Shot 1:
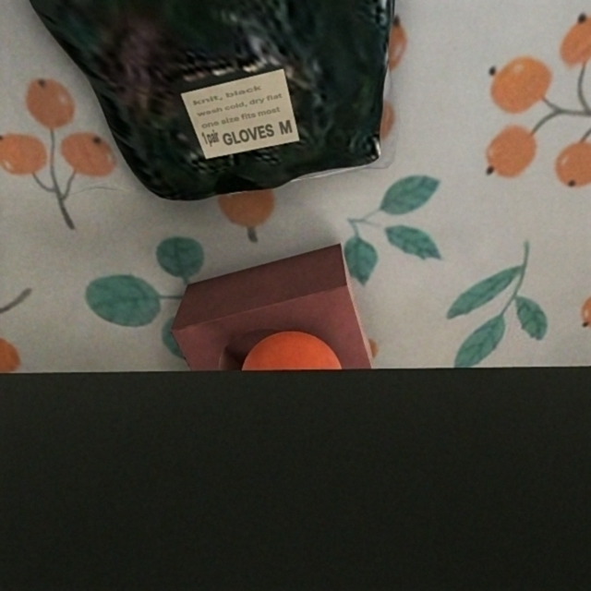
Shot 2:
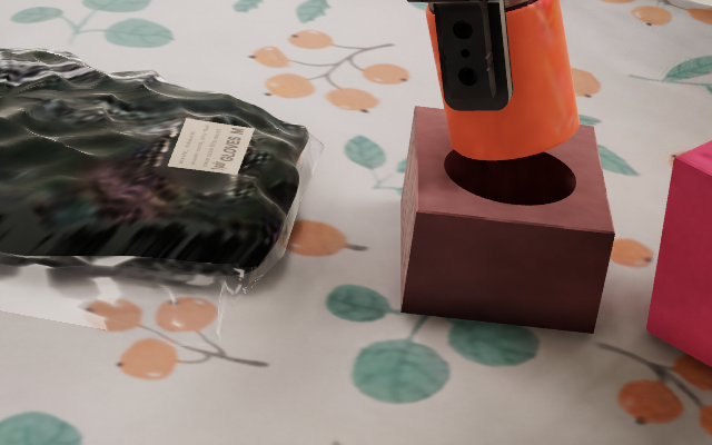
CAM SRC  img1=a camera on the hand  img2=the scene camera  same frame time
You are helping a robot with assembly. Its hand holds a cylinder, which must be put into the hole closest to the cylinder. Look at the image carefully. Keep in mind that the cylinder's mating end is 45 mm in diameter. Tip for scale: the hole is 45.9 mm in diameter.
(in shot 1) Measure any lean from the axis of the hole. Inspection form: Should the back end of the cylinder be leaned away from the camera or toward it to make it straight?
The back end should be leaned 19° away from the camera.
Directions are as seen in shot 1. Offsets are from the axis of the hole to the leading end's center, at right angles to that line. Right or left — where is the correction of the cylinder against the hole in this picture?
Left
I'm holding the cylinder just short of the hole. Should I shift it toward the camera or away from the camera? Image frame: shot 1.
I should shift it away from the camera.
